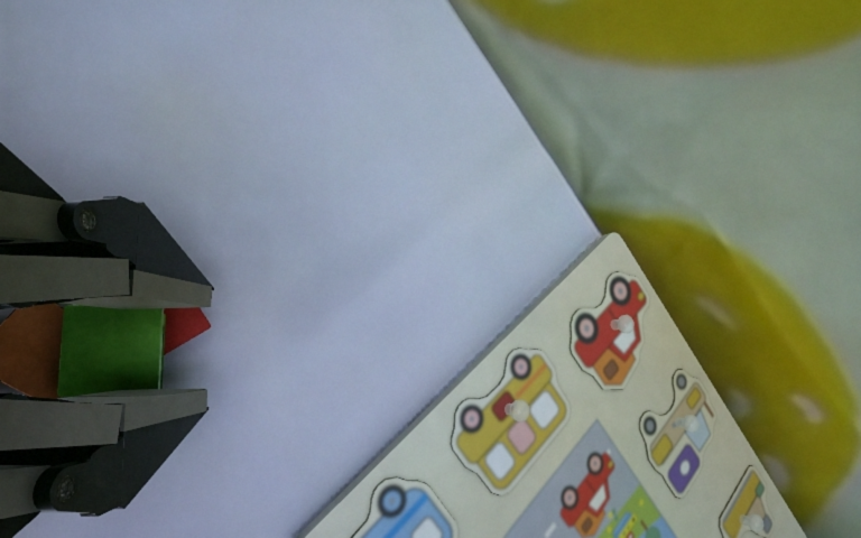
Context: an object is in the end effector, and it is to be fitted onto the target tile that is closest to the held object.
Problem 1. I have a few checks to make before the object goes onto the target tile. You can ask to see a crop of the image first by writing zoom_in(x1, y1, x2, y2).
zoom_in(0, 250, 180, 430)
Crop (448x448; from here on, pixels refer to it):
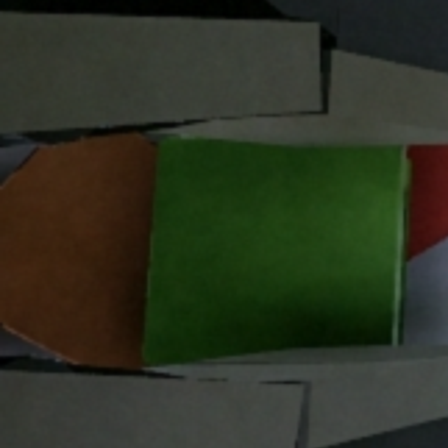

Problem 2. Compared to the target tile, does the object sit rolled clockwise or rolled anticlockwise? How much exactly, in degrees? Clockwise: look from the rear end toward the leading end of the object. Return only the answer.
0°

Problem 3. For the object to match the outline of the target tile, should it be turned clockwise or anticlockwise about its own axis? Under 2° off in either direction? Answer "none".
none

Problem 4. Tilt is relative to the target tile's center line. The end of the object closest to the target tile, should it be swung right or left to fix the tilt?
It should be swung left.

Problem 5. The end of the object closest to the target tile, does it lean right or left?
It leans right.

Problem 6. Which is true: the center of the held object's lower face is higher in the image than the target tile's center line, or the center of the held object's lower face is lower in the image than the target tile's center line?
Higher
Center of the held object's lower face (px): [283, 247]
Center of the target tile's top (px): [293, 257]
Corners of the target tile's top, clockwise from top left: [179, 153], [412, 156], [402, 356], [162, 368]
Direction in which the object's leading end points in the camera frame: [-0.25, 0.14, 0.96]
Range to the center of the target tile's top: 19.7 cm

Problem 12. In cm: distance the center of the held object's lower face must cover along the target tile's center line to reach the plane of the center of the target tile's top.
Hard to tell when looking along the axis: probably 0.00 to 2.10 cm. A look from the side would help.
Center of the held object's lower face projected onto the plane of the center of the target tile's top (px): [287, 249]
